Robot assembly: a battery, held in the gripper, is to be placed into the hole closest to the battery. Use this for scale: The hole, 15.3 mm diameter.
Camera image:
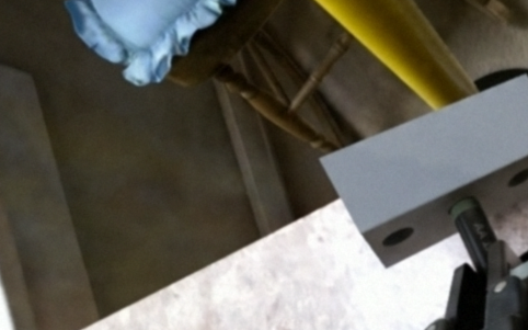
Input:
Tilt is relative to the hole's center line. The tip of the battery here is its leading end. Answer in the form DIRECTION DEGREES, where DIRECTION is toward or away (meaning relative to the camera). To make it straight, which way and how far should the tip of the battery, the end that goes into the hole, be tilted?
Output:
toward 14

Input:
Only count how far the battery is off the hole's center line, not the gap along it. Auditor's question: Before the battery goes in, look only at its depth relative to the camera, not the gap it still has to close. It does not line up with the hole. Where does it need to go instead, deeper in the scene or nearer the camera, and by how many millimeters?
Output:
Deeper in the scene, 8.1 mm

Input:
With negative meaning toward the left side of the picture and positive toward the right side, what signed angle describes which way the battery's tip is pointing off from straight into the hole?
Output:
+5°

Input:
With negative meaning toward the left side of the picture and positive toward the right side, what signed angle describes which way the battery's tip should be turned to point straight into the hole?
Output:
-5°

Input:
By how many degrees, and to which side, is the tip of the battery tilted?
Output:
5° to the right
